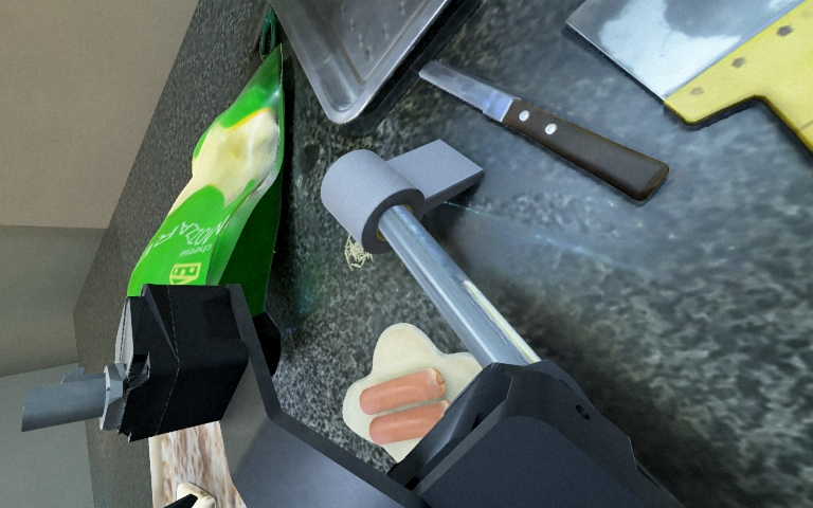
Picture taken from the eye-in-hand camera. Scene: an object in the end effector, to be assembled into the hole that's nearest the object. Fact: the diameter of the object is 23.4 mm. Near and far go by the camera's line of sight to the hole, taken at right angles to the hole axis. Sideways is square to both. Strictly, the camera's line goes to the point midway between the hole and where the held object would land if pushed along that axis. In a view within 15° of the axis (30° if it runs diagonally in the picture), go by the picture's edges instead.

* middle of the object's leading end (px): (393, 220)
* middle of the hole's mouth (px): (395, 223)
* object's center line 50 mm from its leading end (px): (434, 269)
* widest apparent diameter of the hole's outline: 41 px
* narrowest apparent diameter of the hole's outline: 23 px
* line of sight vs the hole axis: 57°
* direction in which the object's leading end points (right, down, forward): [-0.49, -0.63, 0.61]
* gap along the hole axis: 3 mm
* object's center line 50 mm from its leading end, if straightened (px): (444, 268)
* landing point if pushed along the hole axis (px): (390, 217)
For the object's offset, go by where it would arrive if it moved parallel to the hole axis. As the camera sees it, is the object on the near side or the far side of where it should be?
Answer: the near side
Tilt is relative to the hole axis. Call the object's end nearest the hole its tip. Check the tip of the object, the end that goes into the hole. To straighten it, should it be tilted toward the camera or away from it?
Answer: Toward the camera
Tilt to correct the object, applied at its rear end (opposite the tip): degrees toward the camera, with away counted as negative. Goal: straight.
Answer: -9°
